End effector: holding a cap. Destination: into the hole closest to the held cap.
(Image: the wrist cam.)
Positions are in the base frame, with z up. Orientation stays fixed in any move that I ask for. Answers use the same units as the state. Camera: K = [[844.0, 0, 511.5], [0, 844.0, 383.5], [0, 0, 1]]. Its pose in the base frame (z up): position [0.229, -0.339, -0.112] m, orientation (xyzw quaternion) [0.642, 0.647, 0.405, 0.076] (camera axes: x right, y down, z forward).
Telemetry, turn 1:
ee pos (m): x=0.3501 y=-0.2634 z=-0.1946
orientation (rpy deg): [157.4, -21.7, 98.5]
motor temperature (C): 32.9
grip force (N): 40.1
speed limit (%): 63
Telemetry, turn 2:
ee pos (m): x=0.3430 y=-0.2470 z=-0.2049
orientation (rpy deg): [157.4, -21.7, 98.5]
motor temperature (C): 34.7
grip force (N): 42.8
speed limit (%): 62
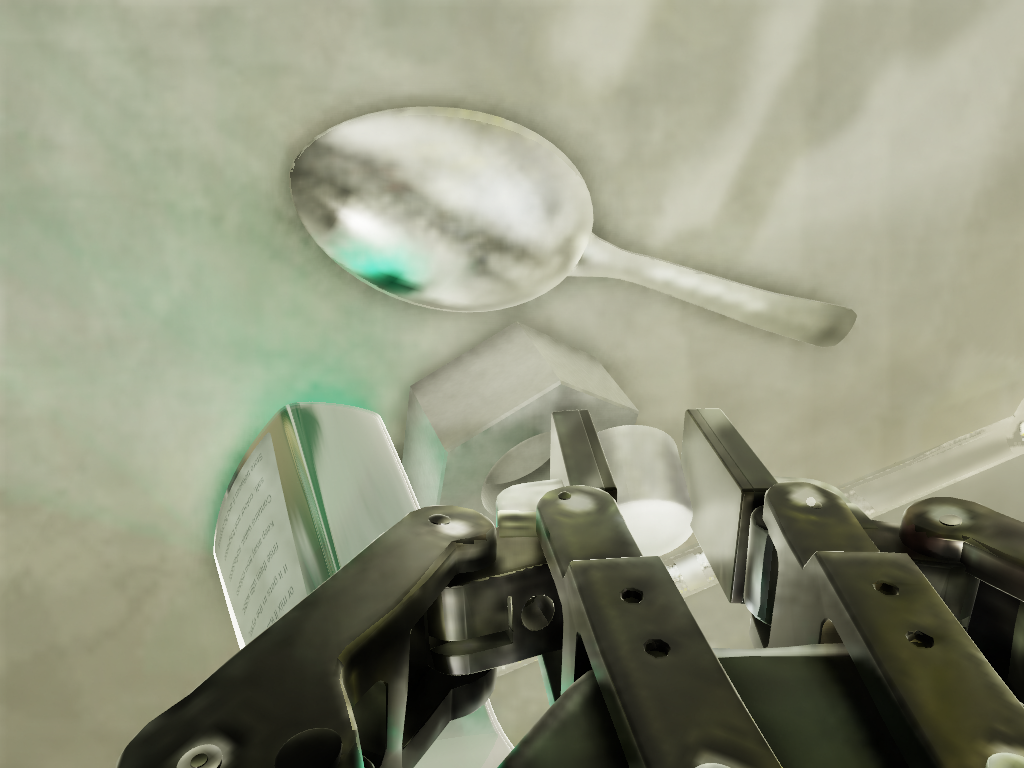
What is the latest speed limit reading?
62%

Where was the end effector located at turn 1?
x=0.3501 y=-0.2634 z=-0.1946
